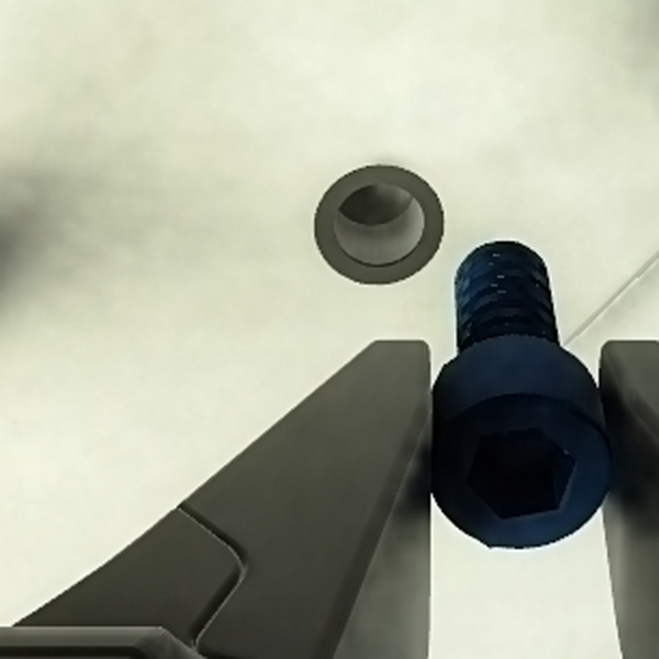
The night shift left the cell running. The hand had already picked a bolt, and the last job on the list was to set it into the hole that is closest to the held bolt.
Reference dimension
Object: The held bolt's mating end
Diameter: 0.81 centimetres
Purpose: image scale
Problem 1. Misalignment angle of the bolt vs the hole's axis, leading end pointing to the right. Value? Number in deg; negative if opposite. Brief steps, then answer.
Leading end at (501, 280)
20 mm back along its center line: (513, 406)
If it were straight, that would be at (540, 401)
The difference has a component of 26.5 px to the left
At about 13.66 px/mm, that's 26.5 / 13.66 = 1.9 mm
Its rear end leans asin(1.9 / 20) = 5° that way, so its leading end points to the right
Answer: 5

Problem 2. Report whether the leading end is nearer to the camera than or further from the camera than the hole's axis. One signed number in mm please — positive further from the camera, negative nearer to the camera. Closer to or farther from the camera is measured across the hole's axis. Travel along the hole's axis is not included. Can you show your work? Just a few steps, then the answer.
Leading end at (501, 280), hole at (379, 225)
Gap along the axis ≈ 18.6 mm
Pushed straight in, it lands at (474, 194)
Its miss has a component of 8.4 px nearer to the camera
Scale that way ≈ 9.4 px/mm
Offset = 8.4 / 9.4 = 0.9 mm
Answer: -0.9

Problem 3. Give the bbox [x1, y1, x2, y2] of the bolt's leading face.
[454, 237, 548, 321]

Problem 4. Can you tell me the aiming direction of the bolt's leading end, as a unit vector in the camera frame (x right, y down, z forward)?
[0.00, -0.31, 0.95]

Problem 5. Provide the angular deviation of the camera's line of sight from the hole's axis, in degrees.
24 degrees

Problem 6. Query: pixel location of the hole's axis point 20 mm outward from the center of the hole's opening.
(394, 322)
